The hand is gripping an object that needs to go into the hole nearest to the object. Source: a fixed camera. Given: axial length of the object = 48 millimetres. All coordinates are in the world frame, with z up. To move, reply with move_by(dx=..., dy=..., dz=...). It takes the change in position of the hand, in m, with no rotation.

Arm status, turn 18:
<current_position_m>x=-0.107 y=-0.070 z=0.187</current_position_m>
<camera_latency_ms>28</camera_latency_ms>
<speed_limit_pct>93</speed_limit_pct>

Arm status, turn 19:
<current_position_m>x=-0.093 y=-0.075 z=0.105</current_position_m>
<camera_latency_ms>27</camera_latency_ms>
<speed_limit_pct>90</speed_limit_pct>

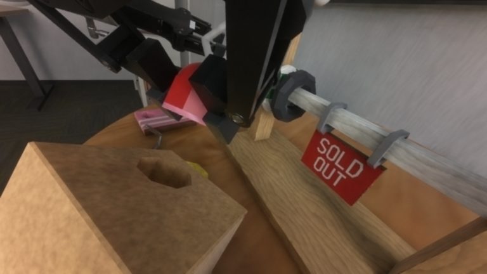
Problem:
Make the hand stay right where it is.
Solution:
move_by(dx=0.000, dy=0.000, dz=0.000)
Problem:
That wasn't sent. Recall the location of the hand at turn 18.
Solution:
x=-0.107 y=-0.070 z=0.187
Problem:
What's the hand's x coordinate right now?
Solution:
-0.093 m
